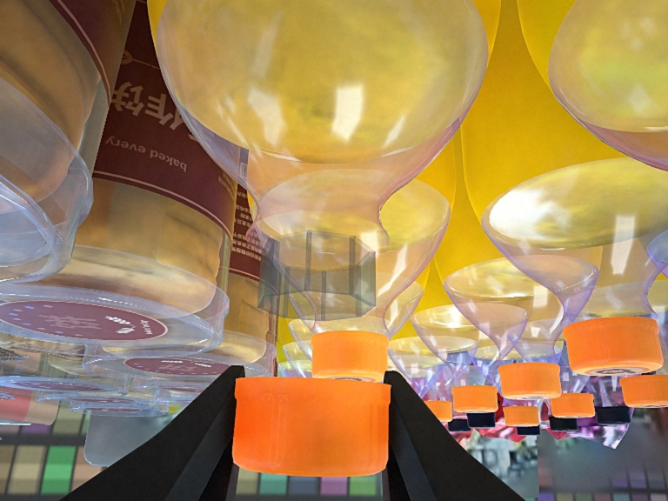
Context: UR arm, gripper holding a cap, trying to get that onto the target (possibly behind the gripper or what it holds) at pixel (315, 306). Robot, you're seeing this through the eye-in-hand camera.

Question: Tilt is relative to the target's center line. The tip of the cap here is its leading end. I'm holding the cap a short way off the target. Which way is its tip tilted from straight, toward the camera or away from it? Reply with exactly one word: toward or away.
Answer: toward
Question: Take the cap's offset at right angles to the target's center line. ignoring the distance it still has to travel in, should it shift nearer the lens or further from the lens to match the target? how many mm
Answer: further from the lens, 2.1 mm
